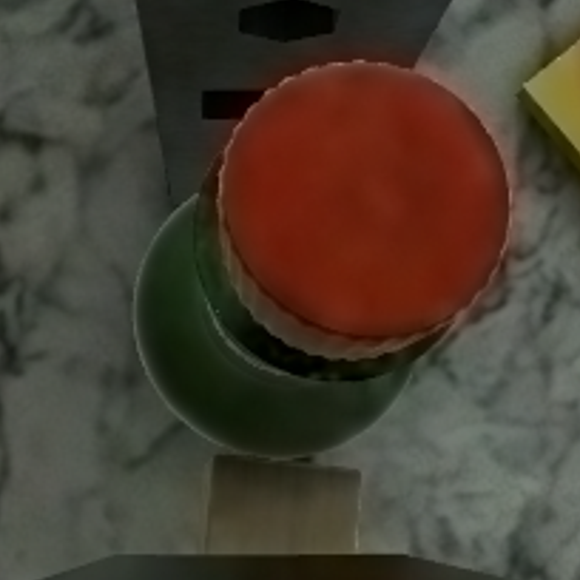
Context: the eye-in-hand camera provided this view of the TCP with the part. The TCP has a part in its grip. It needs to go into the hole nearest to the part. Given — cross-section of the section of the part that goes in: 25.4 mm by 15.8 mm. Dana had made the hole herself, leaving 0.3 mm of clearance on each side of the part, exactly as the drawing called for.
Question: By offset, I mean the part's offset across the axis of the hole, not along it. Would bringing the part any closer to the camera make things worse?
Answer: Yes
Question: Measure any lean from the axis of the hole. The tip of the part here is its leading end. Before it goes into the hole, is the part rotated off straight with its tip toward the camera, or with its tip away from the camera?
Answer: It's rotated with its tip away from the camera.
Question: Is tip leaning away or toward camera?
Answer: away
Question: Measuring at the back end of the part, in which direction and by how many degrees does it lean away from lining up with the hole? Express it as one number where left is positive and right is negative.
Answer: +6°
